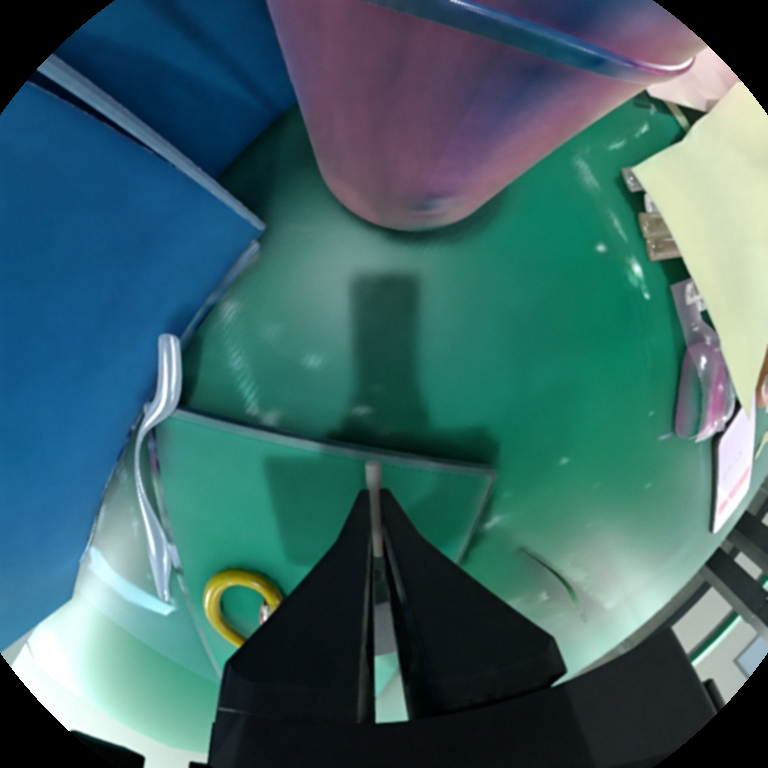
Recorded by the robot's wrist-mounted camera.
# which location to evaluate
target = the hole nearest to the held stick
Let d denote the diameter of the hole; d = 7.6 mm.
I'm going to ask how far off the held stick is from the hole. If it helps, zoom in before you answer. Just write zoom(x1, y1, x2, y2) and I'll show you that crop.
zoom(310, 480, 430, 600)
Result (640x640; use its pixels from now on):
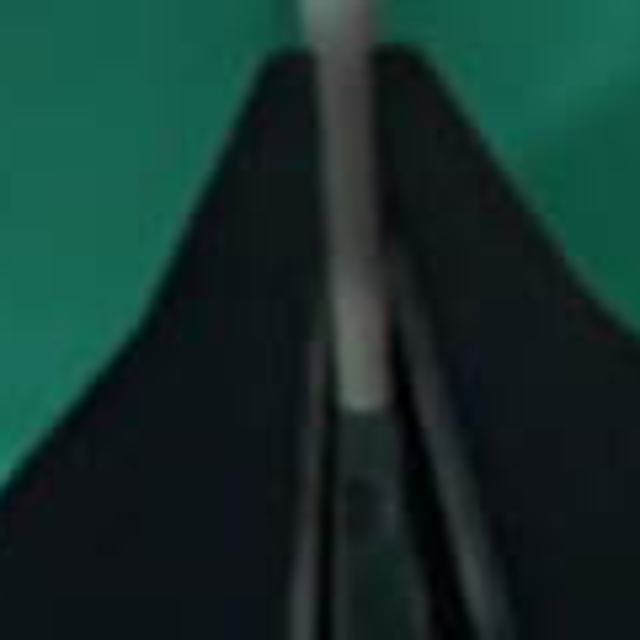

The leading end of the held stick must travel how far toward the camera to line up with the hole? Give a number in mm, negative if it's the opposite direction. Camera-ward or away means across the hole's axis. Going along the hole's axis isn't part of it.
3

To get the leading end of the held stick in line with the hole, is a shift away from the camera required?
No

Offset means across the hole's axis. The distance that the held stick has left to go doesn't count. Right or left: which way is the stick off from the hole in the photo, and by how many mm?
Right, 2 mm

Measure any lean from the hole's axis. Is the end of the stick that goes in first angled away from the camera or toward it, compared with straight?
toward

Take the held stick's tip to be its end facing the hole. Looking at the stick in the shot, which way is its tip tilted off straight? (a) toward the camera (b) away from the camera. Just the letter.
a
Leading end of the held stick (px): [362, 390]
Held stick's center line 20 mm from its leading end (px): [348, 156]
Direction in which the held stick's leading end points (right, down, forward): [0.03, 0.98, 0.19]
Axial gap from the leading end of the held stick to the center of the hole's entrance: 10 mm
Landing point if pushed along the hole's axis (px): [364, 484]
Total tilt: 4.4°
